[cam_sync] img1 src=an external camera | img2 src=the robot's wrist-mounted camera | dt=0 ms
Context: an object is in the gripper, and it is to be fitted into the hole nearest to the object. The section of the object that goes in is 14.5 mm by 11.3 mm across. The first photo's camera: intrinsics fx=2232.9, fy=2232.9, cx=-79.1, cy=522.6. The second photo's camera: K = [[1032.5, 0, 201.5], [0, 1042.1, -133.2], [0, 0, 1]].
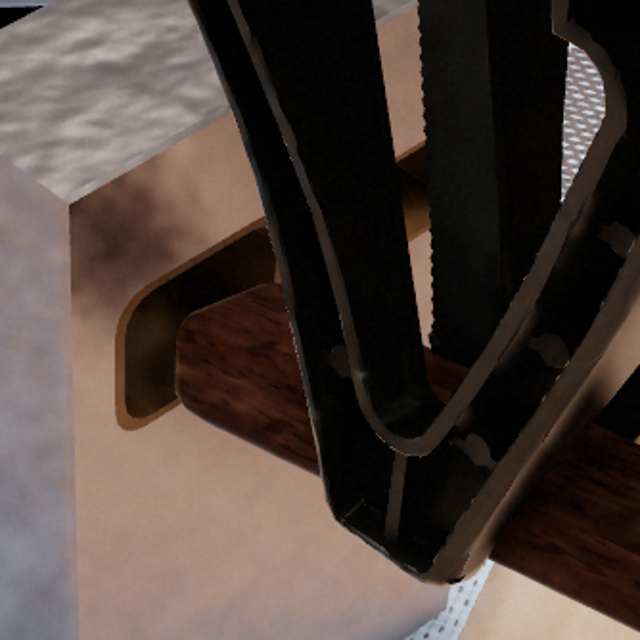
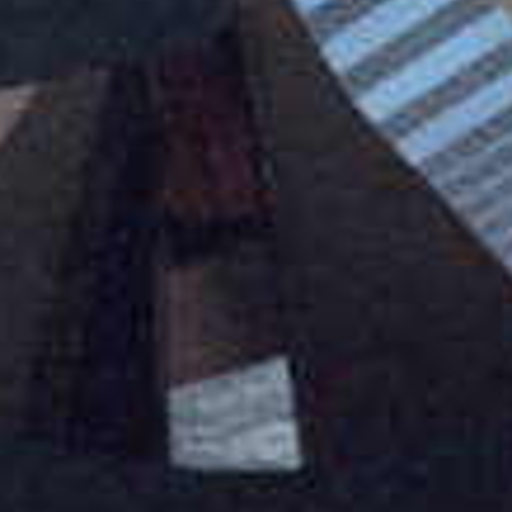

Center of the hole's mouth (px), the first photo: (201, 324)
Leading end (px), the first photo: (220, 340)
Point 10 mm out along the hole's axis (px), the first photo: (271, 375)
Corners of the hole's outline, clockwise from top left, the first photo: (125, 306), (278, 214), (270, 340), (125, 431)
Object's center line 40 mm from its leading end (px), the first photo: (553, 495)
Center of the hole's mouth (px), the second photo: (213, 197)
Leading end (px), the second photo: (227, 183)
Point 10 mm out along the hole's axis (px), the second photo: (202, 148)
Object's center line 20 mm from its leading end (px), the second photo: (207, 103)
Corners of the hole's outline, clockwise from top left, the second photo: (131, 172), (265, 131), (302, 225), (154, 271)
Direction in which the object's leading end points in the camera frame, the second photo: [0.14, 0.69, 0.71]
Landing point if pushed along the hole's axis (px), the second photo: (232, 207)
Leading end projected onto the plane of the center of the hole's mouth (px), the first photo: (186, 314)
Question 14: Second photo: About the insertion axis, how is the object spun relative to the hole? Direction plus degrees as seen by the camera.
CW 12°
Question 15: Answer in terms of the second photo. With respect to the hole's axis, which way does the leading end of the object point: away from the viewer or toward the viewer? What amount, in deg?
Away, 12 degrees
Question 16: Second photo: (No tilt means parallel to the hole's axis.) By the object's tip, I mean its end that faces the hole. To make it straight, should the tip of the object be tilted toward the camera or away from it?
The tip should be tilted 12° toward the camera.
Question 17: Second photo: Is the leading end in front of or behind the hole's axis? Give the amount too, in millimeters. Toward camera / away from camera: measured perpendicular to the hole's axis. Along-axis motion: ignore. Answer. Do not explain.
In front, 2.3 mm
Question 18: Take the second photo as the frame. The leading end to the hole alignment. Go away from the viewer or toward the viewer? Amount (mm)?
Away, 2.3 mm
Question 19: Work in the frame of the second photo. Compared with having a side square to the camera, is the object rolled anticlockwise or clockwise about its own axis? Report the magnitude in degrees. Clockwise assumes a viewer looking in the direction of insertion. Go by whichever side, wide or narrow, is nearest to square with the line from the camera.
Clockwise, 9 degrees
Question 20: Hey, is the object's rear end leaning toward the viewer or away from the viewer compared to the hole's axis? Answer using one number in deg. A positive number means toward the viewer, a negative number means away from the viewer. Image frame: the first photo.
8
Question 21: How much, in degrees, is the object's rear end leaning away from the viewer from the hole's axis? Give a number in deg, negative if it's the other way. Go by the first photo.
-8
